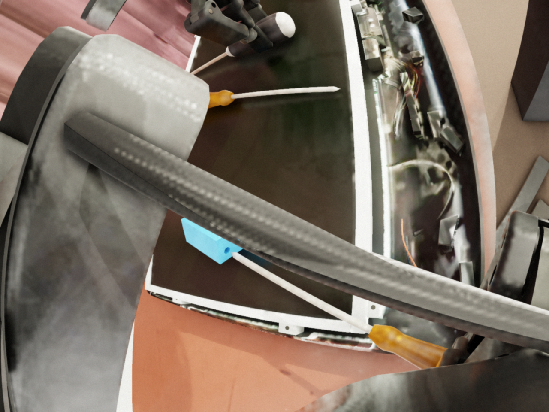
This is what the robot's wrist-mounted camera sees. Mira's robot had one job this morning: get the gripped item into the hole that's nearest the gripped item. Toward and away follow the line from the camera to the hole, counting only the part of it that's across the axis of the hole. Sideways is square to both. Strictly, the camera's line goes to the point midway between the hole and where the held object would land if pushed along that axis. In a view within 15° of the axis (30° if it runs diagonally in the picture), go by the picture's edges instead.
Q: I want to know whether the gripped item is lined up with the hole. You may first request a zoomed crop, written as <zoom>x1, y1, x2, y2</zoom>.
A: <zoom>180, 200, 280, 300</zoom>
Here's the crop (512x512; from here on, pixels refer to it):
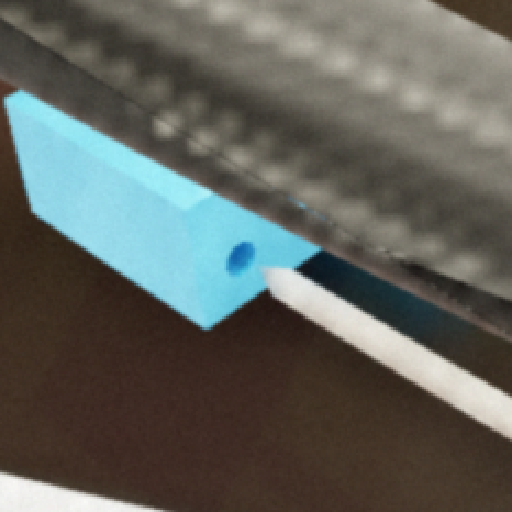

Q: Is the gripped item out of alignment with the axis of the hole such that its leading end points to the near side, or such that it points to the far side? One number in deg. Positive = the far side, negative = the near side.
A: 1

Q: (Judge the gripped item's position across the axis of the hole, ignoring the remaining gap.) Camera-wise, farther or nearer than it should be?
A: Farther

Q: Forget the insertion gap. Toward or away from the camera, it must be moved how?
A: Toward the camera

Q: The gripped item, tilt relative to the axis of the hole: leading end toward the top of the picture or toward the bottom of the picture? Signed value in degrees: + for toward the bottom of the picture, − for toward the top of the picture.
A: -1

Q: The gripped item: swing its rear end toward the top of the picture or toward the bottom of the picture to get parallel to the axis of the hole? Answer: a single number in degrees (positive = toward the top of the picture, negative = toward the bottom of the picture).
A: 1
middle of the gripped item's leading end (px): (255, 265)
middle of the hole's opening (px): (240, 259)
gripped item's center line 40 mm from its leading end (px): (454, 385)
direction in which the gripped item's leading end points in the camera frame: [-0.76, -0.30, 0.57]
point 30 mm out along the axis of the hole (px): (389, 346)
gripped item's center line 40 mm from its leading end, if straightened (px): (458, 383)
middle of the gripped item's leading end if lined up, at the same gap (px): (241, 260)
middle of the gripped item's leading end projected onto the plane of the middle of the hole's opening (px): (254, 265)
